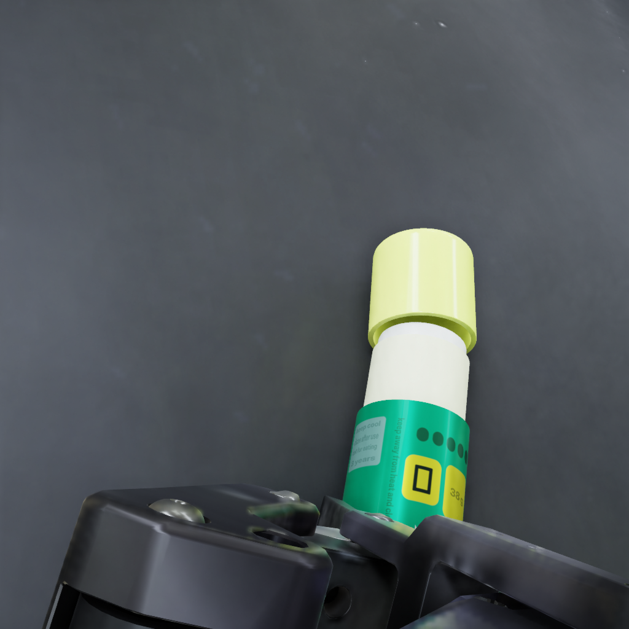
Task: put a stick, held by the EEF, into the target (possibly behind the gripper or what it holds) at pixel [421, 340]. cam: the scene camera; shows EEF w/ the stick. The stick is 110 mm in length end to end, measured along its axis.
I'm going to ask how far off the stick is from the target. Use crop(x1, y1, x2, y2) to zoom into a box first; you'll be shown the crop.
crop(280, 230, 600, 550)
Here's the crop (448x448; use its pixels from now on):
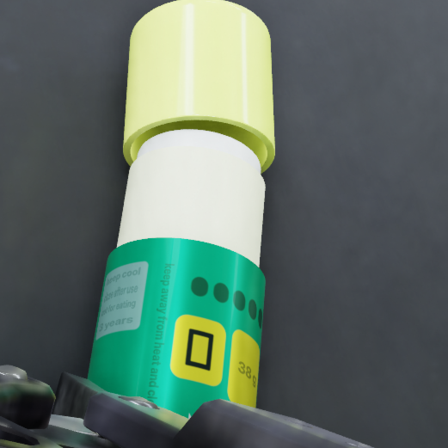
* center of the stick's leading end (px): (198, 161)
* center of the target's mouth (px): (198, 154)
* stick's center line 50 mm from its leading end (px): (169, 403)
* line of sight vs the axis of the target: 61°
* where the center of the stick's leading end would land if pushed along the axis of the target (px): (198, 152)
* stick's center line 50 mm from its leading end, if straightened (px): (195, 409)
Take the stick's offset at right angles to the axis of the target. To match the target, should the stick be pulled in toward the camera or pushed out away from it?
Pushed out
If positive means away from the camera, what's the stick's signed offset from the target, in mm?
-0.9 mm
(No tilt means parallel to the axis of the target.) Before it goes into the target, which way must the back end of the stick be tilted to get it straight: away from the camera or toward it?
The back end must be tilted 2° away from the camera.
